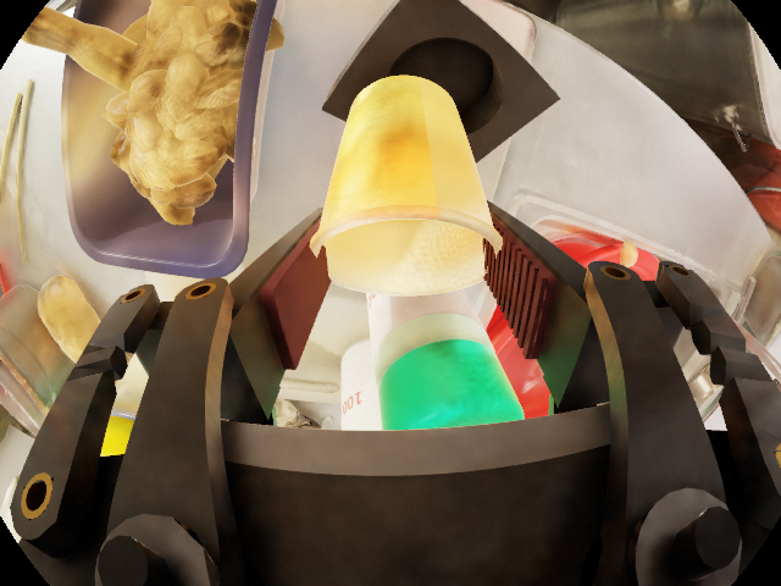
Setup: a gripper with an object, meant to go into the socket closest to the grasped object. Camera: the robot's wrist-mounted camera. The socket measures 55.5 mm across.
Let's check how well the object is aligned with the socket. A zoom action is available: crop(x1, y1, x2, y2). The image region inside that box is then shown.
crop(150, 0, 560, 410)
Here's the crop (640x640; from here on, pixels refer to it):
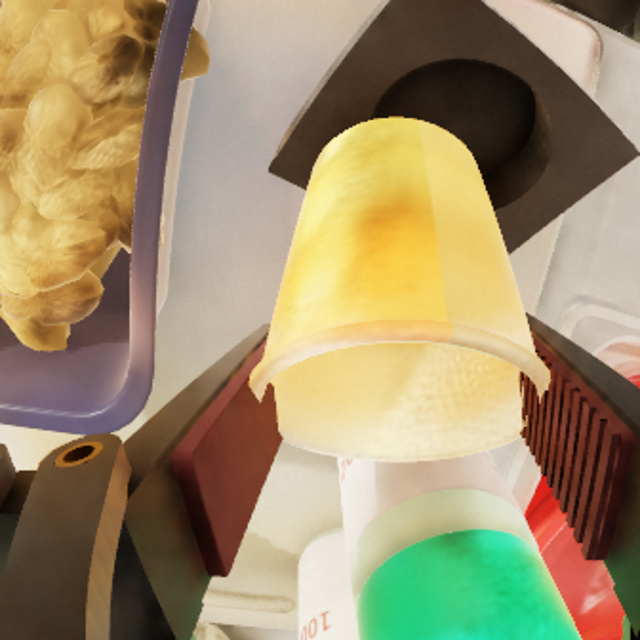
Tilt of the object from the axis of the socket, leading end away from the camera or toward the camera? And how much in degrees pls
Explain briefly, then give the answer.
Leading end at (395, 182)
50 mm back along its center line: (399, 327)
If it were straight, that would be at (391, 304)
The difference has a component of 26.0 px away from the camera
At about 3.27 px/mm, that's 26.0 / 3.27 = 8.0 mm
Its back end leans asin(8.0 / 50) = 9° that way, so its leading end points toward the camera
So: 9 deg toward
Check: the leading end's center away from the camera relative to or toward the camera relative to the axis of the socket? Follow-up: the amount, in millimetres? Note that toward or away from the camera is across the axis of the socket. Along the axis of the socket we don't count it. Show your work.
Leading end at (395, 182), socket at (461, 143)
Gap along the axis ≈ 17.4 mm
Pushed straight in, it lands at (396, 154)
Its miss has a component of 7.8 px away from the camera
Scale that way ≈ 2.81 px/mm
Offset = 7.8 / 2.81 = 2.8 mm
So: 2.8 mm away
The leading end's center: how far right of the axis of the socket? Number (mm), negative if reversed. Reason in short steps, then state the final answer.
Leading end at (395, 182), socket at (461, 143)
Gap along the axis ≈ 17.4 mm
Pushed straight in, it lands at (396, 154)
Its miss has a component of 66.1 px left
Scale that way ≈ 3.34 px/mm
Offset = 66.1 / 3.34 = 19.8 mm
So: -19.8
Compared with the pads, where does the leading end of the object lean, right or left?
right
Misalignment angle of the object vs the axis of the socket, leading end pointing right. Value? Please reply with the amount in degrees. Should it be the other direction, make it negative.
-1
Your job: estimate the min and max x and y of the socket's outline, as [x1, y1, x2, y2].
[367, 59, 552, 215]
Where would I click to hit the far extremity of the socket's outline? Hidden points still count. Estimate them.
(464, 215)
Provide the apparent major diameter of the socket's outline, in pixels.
185
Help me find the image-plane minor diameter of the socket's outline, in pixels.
156
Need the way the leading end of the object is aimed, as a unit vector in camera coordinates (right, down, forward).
[0.01, -0.95, 0.31]
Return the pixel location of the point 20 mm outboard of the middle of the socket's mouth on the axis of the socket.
(468, 174)
